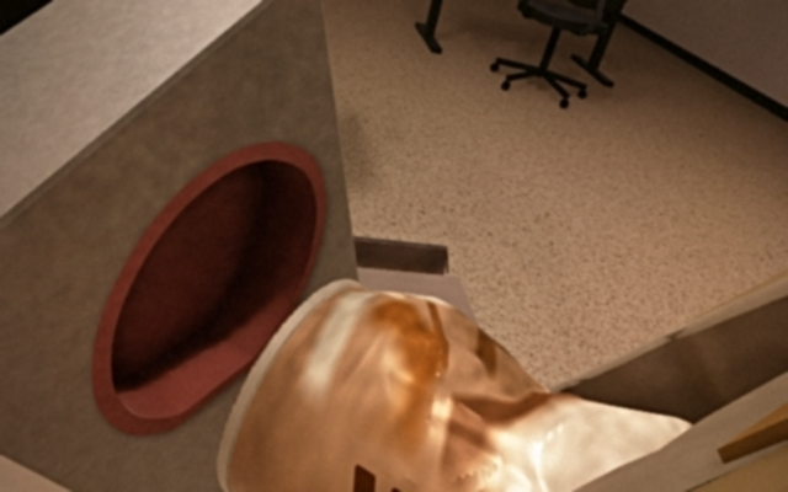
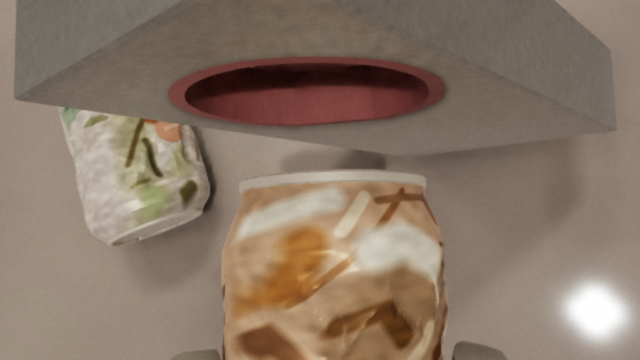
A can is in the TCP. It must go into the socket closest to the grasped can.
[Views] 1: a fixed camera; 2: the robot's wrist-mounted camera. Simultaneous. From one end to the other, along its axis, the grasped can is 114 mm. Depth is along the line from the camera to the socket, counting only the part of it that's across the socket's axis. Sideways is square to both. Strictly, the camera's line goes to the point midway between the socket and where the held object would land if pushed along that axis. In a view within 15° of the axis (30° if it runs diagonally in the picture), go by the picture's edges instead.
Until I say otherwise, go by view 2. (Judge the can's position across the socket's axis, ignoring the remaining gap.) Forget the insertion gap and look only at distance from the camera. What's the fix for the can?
Move it toward the camera.
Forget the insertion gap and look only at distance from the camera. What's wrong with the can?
Too far from the camera.
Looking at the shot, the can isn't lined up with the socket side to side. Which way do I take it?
Left
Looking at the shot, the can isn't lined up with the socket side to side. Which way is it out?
Right
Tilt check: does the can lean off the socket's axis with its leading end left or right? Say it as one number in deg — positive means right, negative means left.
0
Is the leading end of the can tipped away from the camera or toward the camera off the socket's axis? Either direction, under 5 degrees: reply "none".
none
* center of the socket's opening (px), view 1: (231, 290)
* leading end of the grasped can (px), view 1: (298, 384)
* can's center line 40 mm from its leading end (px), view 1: (449, 473)
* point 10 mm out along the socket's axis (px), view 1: (265, 311)
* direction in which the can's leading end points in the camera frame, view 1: [-0.86, -0.41, 0.32]
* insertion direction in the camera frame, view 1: [-0.85, -0.43, 0.31]
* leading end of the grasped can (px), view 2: (332, 181)
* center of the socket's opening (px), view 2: (308, 100)
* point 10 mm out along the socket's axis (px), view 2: (309, 137)
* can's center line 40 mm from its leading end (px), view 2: (336, 318)
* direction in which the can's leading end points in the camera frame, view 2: [-0.03, -0.99, 0.11]
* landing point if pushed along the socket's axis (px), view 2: (330, 112)
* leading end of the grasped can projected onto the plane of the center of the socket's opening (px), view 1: (230, 341)
